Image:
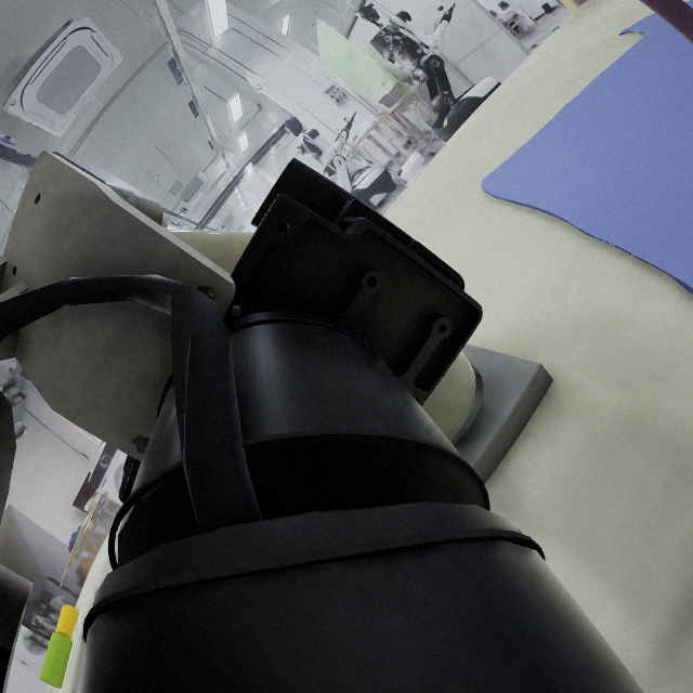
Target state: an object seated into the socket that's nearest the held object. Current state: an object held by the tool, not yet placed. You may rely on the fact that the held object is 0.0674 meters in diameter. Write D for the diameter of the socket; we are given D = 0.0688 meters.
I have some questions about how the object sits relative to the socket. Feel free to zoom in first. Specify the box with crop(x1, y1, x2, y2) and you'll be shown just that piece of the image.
crop(370, 320, 580, 530)
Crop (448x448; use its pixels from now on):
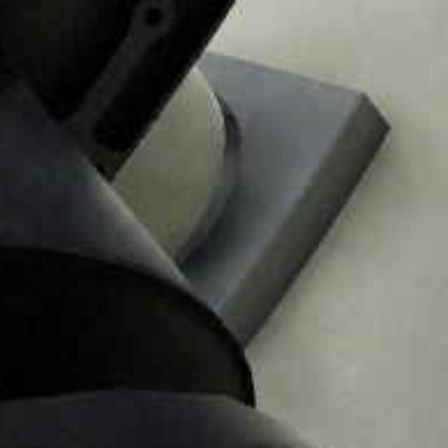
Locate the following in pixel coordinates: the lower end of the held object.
[146, 183]
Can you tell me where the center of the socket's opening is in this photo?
[143, 186]
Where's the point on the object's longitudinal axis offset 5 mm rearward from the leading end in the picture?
[132, 175]
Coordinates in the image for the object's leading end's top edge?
[202, 84]
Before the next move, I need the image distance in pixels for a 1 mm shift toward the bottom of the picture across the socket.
3.4
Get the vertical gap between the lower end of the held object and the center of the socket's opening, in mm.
10
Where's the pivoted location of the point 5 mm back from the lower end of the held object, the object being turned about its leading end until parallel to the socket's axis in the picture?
[135, 174]
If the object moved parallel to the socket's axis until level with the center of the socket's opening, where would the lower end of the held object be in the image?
[168, 200]
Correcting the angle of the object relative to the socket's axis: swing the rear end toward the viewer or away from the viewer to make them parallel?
toward
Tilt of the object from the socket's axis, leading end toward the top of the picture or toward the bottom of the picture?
up
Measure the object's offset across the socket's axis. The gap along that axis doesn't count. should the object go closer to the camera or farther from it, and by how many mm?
farther from the camera, 13 mm
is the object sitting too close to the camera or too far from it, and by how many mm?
too close to the camera, 13 mm
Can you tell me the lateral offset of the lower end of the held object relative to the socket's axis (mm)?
13
